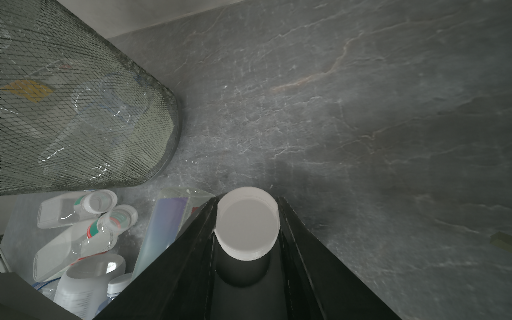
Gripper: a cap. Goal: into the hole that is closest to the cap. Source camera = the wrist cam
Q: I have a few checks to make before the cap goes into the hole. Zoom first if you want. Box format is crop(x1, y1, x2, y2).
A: crop(160, 150, 330, 320)
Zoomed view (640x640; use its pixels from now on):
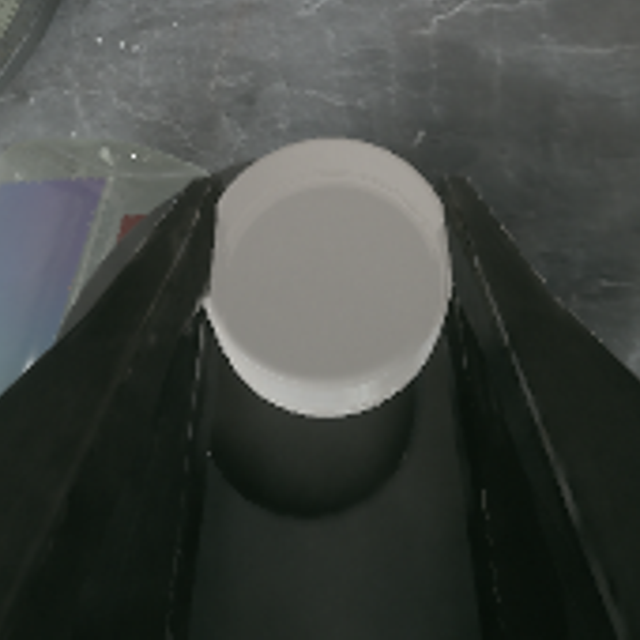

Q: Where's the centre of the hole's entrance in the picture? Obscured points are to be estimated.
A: (312, 372)

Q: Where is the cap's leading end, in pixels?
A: (330, 281)

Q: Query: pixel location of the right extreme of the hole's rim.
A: (424, 387)

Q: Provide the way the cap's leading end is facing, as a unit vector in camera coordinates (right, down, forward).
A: [-0.01, 0.69, 0.73]

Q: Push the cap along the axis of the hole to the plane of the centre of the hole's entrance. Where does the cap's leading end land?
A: (323, 329)

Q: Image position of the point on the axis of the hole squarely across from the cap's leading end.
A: (318, 329)

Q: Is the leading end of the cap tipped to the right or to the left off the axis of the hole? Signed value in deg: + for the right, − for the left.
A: 5

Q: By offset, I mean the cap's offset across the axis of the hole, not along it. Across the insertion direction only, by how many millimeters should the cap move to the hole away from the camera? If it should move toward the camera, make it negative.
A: -8.0 mm

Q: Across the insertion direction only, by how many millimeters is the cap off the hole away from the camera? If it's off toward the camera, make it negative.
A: +8.0 mm

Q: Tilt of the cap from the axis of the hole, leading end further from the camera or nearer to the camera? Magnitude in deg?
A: 2° further
